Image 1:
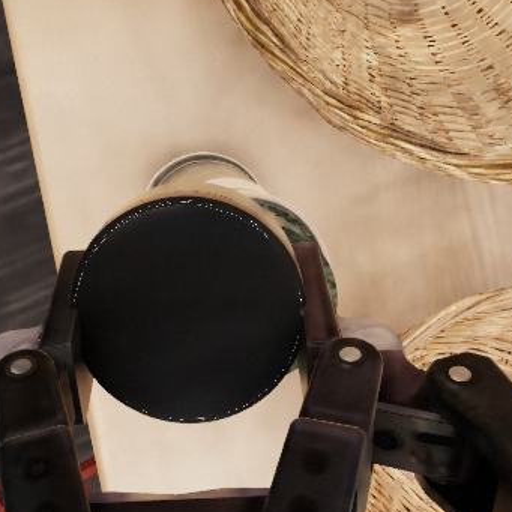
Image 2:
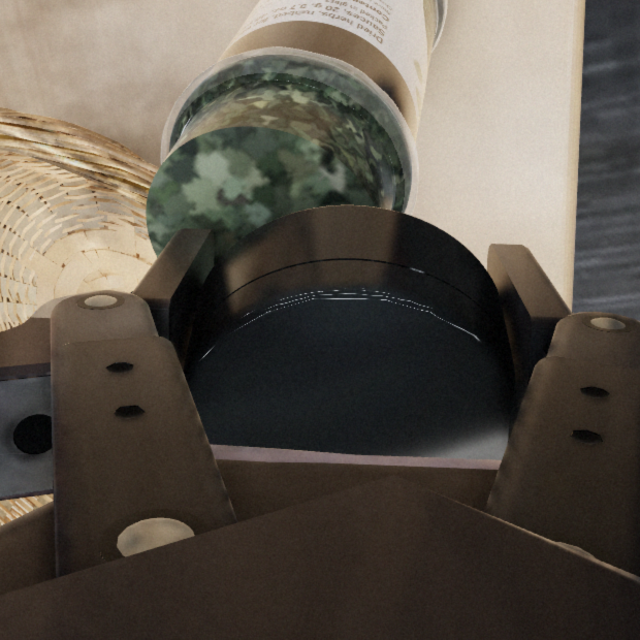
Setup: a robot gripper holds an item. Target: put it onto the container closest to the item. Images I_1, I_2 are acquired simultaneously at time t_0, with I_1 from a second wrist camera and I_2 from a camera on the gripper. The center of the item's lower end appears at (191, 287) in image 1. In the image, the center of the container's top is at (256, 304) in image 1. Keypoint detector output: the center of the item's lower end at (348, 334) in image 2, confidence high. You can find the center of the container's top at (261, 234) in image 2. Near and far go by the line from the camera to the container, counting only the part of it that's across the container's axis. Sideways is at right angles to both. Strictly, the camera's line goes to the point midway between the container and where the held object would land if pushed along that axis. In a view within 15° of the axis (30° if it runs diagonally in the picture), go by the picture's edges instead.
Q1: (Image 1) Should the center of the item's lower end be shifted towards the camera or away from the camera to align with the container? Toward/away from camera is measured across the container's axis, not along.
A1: Away
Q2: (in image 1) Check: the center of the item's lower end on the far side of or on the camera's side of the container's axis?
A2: Camera's side
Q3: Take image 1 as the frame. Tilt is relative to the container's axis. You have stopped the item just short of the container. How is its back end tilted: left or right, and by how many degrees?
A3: Left, 7.9°
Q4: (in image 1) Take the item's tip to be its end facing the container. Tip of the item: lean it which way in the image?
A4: Left
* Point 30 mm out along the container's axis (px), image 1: (282, 347)
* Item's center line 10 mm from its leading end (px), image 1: (189, 300)
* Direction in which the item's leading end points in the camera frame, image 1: [0.05, -0.20, 0.98]
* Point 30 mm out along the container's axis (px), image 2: (212, 352)
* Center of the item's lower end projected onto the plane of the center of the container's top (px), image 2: (358, 290)
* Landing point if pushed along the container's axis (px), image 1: (187, 274)
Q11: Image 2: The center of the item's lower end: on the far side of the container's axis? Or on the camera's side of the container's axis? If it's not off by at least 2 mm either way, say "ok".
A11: Far side
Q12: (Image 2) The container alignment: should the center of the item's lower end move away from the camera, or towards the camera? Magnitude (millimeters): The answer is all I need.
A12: 5 mm towards
